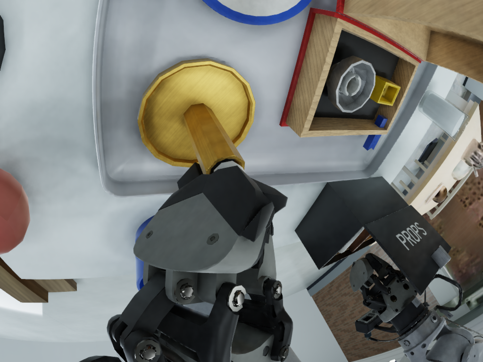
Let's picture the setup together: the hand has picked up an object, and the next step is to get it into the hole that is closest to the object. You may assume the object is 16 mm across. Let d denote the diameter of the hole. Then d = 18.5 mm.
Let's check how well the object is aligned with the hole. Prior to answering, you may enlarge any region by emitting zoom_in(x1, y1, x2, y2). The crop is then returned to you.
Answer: zoom_in(160, 110, 260, 210)
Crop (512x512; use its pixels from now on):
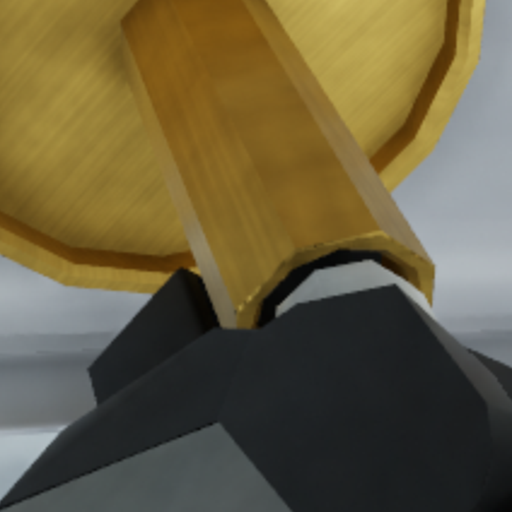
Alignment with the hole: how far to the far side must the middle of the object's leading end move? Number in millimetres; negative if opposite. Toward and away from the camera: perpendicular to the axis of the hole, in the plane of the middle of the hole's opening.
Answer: 4.4
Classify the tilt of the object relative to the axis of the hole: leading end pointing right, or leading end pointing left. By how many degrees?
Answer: 3 degrees right
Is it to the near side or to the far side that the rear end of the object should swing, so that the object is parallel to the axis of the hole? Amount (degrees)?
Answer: 2 degrees to the near side
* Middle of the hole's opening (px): (338, 321)
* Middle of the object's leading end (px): (341, 312)
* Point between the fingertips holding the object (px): (405, 354)
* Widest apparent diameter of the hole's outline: 173 px
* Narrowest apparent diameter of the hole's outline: 119 px
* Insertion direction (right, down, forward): [-0.37, -0.67, 0.64]
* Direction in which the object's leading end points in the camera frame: [-0.33, -0.71, 0.62]
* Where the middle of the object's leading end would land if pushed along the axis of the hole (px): (331, 293)
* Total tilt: 3 degrees
